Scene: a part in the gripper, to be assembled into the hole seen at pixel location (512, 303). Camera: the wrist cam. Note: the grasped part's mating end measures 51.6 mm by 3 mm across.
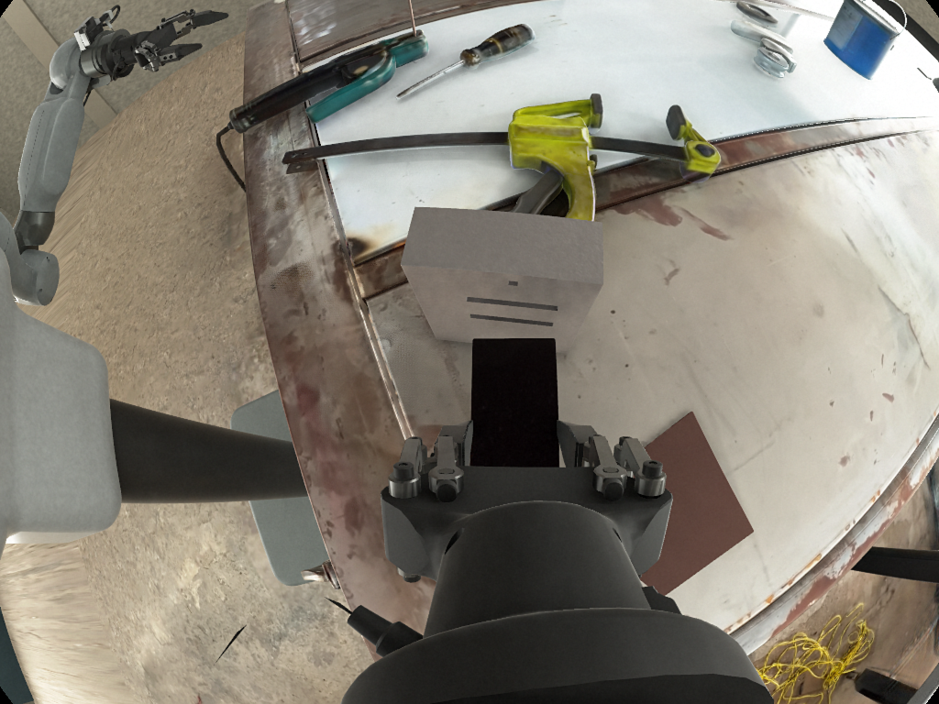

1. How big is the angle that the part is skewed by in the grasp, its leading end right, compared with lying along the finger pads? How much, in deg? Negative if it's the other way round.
0
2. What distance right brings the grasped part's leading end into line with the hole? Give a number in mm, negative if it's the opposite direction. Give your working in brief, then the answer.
Leading end at (514, 338), hole at (512, 303)
Gap along the axis ≈ 16.4 mm
Pushed straight in, it lands at (516, 314)
Its miss has a component of 5.7 px right
Scale that way ≈ 1.62 px/mm
Offset = 5.7 / 1.62 = 3.5 mm
Answer: -3.5
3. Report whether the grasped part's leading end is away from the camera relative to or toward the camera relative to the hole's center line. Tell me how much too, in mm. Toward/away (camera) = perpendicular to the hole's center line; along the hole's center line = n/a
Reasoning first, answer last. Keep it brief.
Leading end at (514, 338), hole at (512, 303)
Gap along the axis ≈ 16.4 mm
Pushed straight in, it lands at (516, 314)
Its miss has a component of 10.4 px away from the camera
Scale that way ≈ 0.64 px/mm
Offset = 10.4 / 0.64 = 16.2 mm
Answer: away, 16.2 mm
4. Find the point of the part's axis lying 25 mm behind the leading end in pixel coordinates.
(514, 378)
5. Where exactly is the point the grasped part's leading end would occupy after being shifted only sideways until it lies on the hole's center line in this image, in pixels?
(509, 329)
